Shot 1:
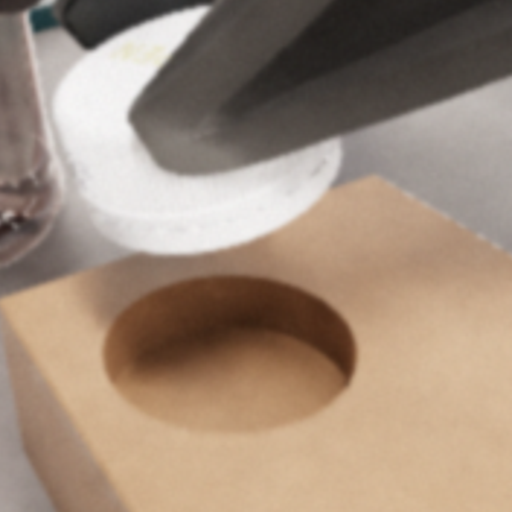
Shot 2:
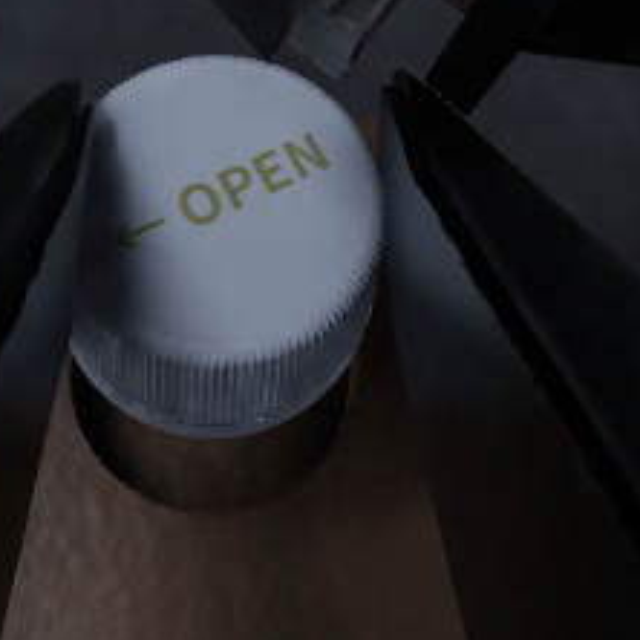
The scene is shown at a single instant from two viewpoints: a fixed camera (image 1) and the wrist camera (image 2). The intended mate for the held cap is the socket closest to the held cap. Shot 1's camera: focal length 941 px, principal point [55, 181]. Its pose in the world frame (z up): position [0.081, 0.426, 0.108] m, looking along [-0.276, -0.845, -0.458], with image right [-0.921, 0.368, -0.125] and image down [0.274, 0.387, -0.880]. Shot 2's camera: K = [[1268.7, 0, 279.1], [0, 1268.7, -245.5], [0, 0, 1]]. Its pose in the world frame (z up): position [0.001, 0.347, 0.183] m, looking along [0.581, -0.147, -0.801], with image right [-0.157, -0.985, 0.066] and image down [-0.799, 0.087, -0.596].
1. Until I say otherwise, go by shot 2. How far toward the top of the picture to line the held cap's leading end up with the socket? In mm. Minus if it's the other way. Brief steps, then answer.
Bottom at [215, 273], socket at [213, 344]
Gap along the axis ≈ 25.6 mm
Pushed straight in, it lands at [209, 334]
Its miss has a component of 9.8 px toward the top of the picture
Scale that way ≈ 9.66 px/mm
Offset = 9.8 / 9.66 = 1.0 mm
Final answer: -1.0
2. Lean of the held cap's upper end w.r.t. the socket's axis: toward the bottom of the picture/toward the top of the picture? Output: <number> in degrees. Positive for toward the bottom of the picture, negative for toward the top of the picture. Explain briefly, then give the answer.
Bottom at [215, 273]
10 mm back along its center line: [218, 220]
If it were straight, that would be at [218, 243]
The difference has a component of 23.3 px toward the top of the picture
At about 11.43 px/mm, that's 23.3 / 11.43 = 2.0 mm
Its upper end leans asin(2.0 / 10) = 12° that way, so its bottom points toward the bottom of the picture
Final answer: -12
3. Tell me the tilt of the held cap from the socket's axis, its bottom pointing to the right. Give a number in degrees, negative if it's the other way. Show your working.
Bottom at [215, 273]
10 mm back along its center line: [218, 220]
If it were straight, that would be at [218, 243]
The difference has a component of 0.9 px to the left
At about 11.14 px/mm, that's 0.9 / 11.14 = 0.1 mm
Its upper end leans asin(0.1 / 10) = 1° that way, so its bottom points to the right
Final answer: 1
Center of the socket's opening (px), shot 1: [226, 345]
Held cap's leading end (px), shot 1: [210, 174]
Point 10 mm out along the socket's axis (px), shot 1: [223, 281]
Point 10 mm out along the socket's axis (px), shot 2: [215, 323]
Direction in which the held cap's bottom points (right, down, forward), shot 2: [-0.06, 0.75, 0.66]
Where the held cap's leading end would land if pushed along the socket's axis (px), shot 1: [220, 349]
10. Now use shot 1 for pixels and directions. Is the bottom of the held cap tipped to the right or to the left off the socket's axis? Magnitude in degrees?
Right, 11 deg
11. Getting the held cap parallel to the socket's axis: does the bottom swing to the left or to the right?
Left
